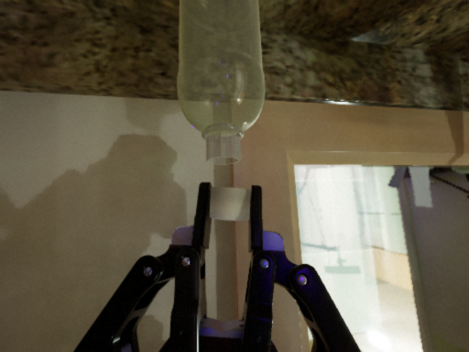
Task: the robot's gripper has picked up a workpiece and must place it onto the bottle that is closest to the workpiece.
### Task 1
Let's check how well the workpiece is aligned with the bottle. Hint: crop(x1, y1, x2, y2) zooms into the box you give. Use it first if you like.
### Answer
crop(180, 140, 280, 240)
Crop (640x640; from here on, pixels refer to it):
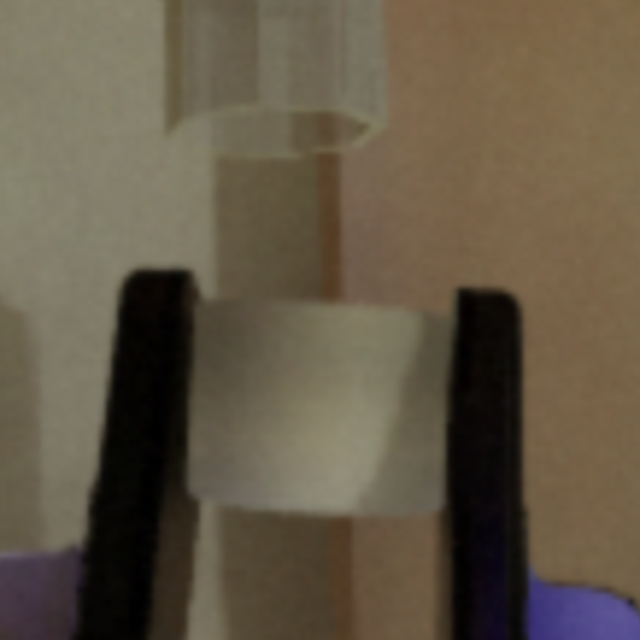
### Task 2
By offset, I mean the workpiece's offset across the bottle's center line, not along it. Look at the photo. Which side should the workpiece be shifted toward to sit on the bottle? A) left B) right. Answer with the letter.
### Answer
A
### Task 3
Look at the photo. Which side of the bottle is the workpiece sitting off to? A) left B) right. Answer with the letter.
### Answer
B
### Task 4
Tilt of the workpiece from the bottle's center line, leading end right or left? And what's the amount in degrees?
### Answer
Right, 5°
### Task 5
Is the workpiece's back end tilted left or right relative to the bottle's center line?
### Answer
Left
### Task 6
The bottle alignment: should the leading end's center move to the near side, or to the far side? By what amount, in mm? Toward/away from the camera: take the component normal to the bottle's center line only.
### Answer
Can't tell exactly from this view: probably between 10 mm to the near side and 1 mm to the far side. A closer look or another angle would help.
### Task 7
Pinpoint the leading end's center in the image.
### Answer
(326, 313)
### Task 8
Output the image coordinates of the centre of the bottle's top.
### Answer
(276, 132)
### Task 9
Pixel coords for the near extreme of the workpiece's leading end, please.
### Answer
(328, 301)
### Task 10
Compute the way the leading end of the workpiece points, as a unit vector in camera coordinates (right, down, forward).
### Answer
[0.06, -0.99, 0.14]
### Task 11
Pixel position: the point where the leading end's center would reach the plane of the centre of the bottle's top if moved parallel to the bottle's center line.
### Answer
(321, 138)
